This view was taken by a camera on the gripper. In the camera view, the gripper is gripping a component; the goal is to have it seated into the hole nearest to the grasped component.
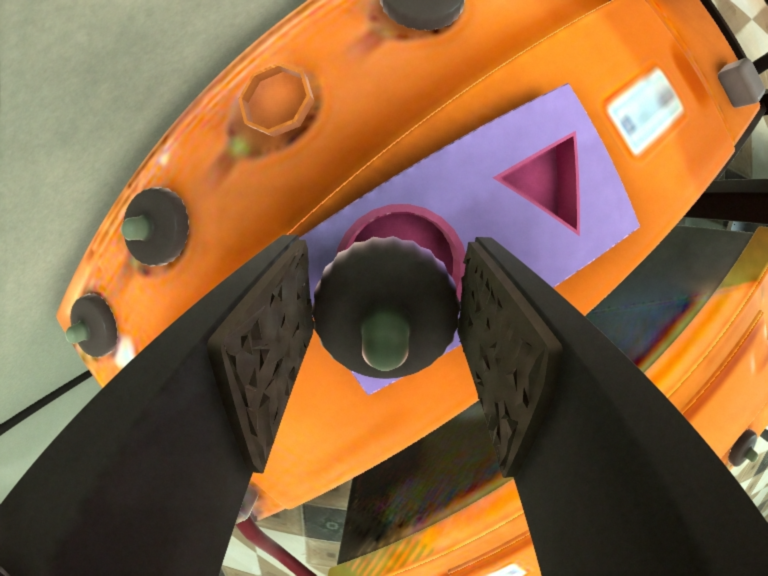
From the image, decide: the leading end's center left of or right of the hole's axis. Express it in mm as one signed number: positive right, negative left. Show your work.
Leading end at [386, 303], hole at [401, 271]
Gap along the axis ≈ 22.7 mm
Pushed straight in, it lands at [388, 286]
Its miss has a component of 12.3 px left
Scale that way ≈ 3.14 px/mm
Offset = 12.3 / 3.14 = 3.9 mm
Final answer: -3.9

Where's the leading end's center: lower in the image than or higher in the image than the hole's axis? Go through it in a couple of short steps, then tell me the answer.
Leading end at [386, 303], hole at [401, 271]
Gap along the axis ≈ 22.7 mm
Pushed straight in, it lands at [388, 286]
Its miss has a component of 14.3 px down in the image
Scale that way ≈ 3.09 px/mm
Offset = 14.3 / 3.09 = 4.6 mm
Final answer: lower

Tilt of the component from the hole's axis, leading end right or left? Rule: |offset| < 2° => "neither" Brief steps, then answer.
Leading end at [386, 303]
20 mm back along its center line: [385, 346]
If it were straight, that would be at [382, 328]
The difference has a component of 2.4 px right
At about 4.99 px/mm, that's 2.4 / 4.99 = 0.5 mm
Its rear end leans asin(0.5 / 20) = 1° that way, so its leading end points left
Final answer: neither

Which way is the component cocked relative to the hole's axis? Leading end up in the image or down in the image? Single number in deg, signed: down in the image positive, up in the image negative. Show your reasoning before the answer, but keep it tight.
Leading end at [386, 303]
20 mm back along its center line: [385, 346]
If it were straight, that would be at [382, 328]
The difference has a component of 18.4 px down in the image
At about 4.68 px/mm, that's 18.4 / 4.68 = 3.9 mm
Its rear end leans asin(3.9 / 20) = 11° that way, so its leading end points up in the image
Final answer: -11
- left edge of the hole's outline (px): [341, 271]
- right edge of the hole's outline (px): [460, 272]
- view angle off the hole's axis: 9°
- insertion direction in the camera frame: [0.04, -0.20, 0.98]
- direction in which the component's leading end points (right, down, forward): [0.02, -0.39, 0.92]
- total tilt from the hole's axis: 11°
